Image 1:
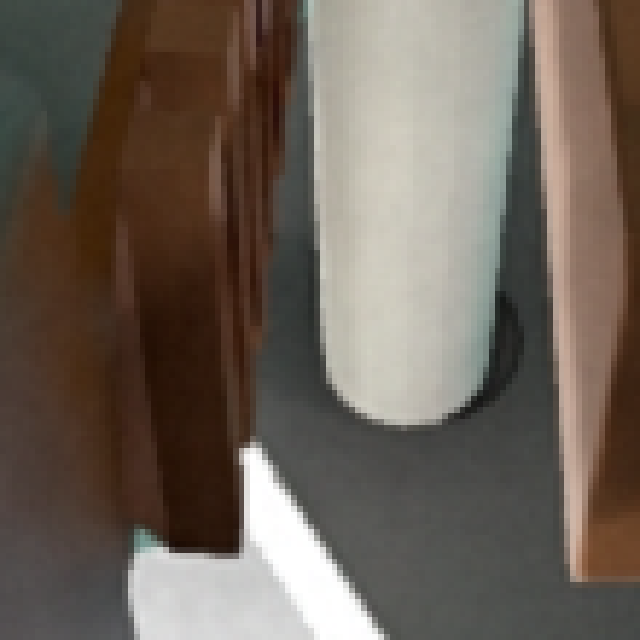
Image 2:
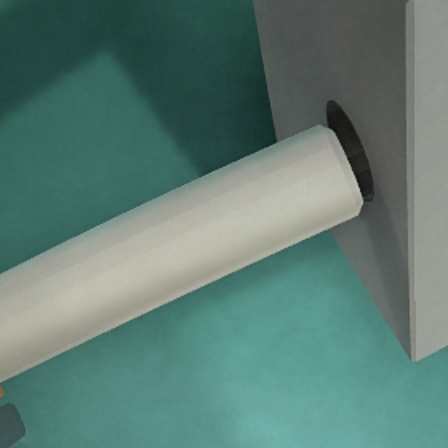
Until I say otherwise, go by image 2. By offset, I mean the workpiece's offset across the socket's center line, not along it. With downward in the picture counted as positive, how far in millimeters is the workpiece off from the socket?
+1 mm
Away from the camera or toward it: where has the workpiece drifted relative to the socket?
Toward it
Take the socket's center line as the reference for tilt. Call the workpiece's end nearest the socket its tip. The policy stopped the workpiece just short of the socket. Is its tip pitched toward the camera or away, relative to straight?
Its tip is pitched toward the camera.
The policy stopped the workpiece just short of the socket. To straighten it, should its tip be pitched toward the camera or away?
Its tip should be pitched away from the camera.
